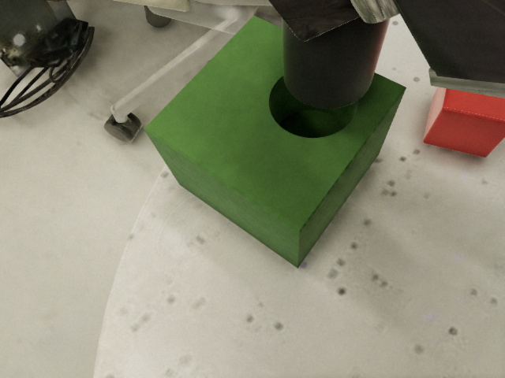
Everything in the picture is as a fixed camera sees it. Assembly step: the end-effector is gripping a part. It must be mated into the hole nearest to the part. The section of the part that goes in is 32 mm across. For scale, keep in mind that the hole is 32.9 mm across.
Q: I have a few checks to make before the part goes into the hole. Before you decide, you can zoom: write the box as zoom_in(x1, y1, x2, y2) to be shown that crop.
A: zoom_in(220, 0, 400, 180)
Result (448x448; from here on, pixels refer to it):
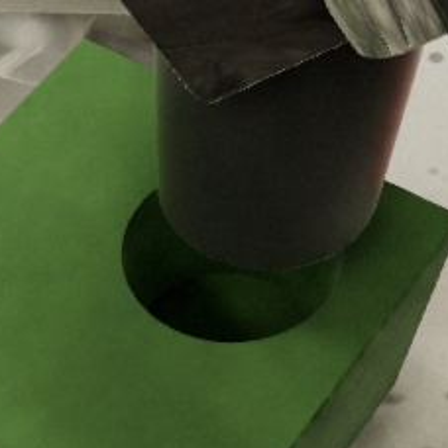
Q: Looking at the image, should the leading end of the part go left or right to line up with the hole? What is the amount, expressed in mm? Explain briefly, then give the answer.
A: Bottom at (266, 187), hole at (230, 249)
Gap along the axis ≈ 6.5 mm
Pushed straight in, it lands at (262, 216)
Its miss has a component of 28.8 px right
Scale that way ≈ 6.7 px/mm
Offset = 28.8 / 6.7 = 4.3 mm
Answer: left, 4.3 mm
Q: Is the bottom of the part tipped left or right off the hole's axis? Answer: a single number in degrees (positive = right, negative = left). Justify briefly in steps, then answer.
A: Bottom at (266, 187)
10 mm back along its center line: (273, 136)
If it were straight, that would be at (272, 137)
The difference has a component of 0.8 px right
At about 7.45 px/mm, that's 0.8 / 7.45 = 0.1 mm
Its rear end leans asin(0.1 / 10) = 1° that way, so its bottom points left
Answer: -1
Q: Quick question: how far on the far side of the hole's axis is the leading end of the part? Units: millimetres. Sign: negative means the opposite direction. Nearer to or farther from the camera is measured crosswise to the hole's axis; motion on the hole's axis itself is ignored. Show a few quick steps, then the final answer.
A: Bottom at (266, 187), hole at (230, 249)
Gap along the axis ≈ 6.5 mm
Pushed straight in, it lands at (262, 216)
Its miss has a component of 34.3 px away from the camera
Scale that way ≈ 5.36 px/mm
Offset = 34.3 / 5.36 = 6.4 mm
Answer: 6.4
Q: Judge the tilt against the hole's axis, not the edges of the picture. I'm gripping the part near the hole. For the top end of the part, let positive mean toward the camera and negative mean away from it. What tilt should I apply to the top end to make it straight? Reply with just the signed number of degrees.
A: 2
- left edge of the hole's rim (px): (122, 242)
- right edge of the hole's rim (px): (343, 255)
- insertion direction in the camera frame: [0.10, 0.41, 0.91]
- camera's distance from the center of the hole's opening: 14.8 cm
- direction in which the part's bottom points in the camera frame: [0.08, 0.44, 0.90]
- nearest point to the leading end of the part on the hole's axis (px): (232, 221)
